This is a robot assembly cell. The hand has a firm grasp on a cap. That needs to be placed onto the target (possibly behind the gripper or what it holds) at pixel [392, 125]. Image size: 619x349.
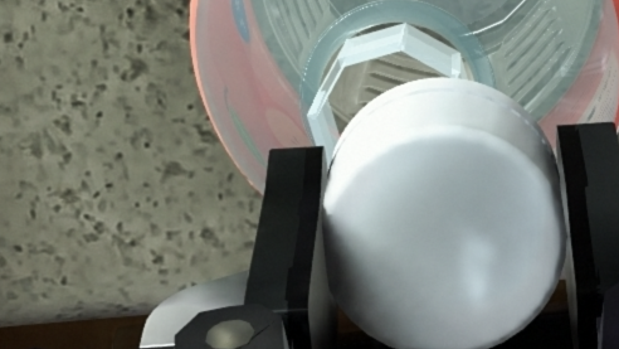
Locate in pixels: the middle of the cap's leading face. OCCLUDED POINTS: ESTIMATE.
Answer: (443, 188)

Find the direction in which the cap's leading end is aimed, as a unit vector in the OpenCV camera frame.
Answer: [0.03, -0.21, 0.98]

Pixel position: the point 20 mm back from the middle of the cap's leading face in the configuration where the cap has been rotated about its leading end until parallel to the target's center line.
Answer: (442, 232)

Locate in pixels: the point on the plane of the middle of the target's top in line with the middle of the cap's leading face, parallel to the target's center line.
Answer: (445, 142)

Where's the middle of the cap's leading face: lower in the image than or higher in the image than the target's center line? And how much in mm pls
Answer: Lower, 2.7 mm

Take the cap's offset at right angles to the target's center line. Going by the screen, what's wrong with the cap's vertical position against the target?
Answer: It's low

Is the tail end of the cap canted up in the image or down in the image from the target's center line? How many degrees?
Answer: Down, 4°

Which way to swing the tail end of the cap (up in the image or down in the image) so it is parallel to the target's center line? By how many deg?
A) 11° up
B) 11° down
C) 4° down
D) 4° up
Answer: D

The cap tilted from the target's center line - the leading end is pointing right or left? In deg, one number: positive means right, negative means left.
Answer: 1

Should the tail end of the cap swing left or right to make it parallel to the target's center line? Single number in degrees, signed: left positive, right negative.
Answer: -1
